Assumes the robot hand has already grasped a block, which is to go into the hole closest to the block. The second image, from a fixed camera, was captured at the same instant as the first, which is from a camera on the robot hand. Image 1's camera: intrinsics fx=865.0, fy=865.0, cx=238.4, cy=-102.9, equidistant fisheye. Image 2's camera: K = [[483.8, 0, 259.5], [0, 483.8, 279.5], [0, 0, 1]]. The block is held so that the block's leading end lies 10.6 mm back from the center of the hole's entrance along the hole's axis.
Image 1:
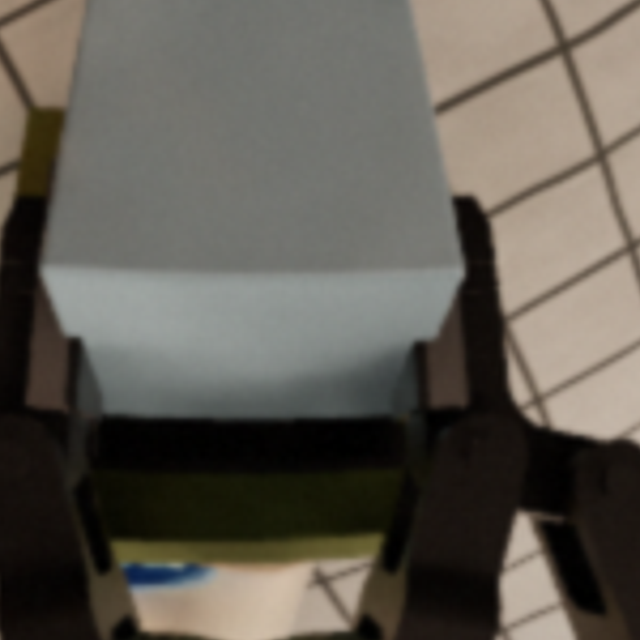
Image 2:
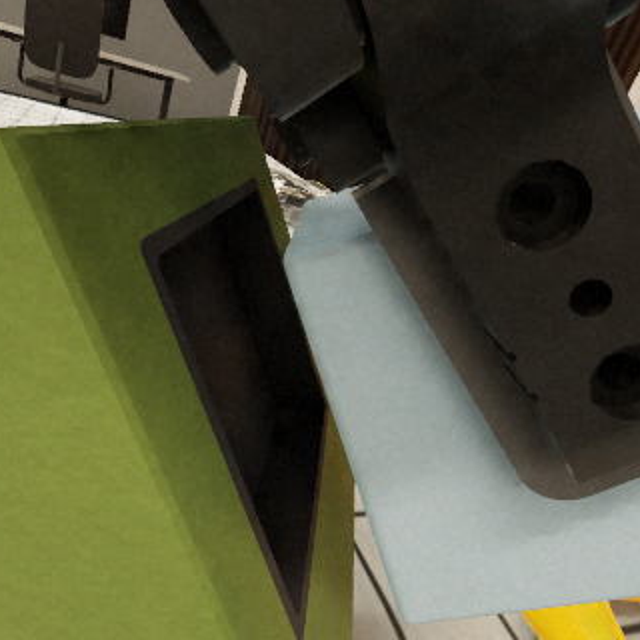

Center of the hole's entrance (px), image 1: (239, 331)
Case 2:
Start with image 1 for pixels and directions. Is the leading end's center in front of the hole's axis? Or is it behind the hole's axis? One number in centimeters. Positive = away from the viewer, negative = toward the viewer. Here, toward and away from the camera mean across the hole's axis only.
+0.3
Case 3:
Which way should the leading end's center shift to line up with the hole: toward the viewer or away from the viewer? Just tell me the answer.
Toward
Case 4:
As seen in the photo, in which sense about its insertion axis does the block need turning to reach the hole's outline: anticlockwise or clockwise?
anticlockwise
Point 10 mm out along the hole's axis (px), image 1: (244, 307)
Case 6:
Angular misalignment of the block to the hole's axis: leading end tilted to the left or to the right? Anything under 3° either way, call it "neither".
Right
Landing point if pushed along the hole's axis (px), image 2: (278, 378)
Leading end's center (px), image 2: (340, 367)
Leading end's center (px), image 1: (246, 289)
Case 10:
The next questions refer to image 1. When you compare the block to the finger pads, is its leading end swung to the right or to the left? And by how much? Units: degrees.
0°
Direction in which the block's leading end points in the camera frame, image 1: [0.00, 0.80, 0.60]
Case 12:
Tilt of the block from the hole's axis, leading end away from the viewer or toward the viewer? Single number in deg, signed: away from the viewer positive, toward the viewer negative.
+2
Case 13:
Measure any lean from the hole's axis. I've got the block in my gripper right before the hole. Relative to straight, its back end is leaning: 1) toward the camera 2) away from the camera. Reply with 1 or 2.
1
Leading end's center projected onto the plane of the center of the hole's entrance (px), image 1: (241, 315)
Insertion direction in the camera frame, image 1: [-0.08, 0.81, 0.59]
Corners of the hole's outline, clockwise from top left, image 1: (106, 212), (360, 216), (394, 455), (91, 459)
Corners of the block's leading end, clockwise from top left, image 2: (300, 198), (368, 416), (404, 636), (278, 256)
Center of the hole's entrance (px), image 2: (272, 359)
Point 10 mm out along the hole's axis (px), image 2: (331, 347)
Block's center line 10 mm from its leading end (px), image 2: (402, 351)
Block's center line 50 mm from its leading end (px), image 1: (249, 115)
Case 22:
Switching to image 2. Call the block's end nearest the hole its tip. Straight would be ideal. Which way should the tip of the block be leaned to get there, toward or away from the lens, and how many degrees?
Away from the lens, 4°
